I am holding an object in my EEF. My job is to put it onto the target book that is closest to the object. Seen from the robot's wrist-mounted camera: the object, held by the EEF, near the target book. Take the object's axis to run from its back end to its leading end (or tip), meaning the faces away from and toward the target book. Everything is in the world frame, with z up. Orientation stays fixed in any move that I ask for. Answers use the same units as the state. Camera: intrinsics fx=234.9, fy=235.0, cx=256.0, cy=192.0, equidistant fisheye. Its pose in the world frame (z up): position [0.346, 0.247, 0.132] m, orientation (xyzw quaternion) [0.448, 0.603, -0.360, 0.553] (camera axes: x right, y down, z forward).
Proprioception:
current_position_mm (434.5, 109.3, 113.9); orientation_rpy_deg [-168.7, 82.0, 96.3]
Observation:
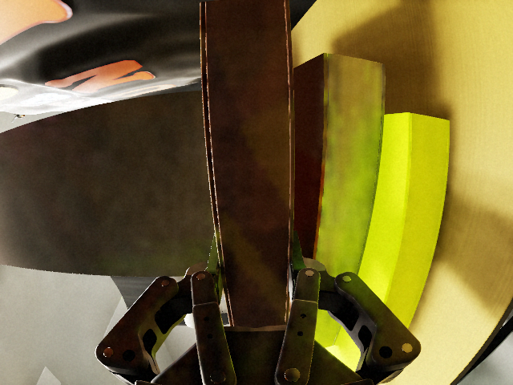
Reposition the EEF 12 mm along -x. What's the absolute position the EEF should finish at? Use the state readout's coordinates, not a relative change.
(422.5, 109.3, 113.9)
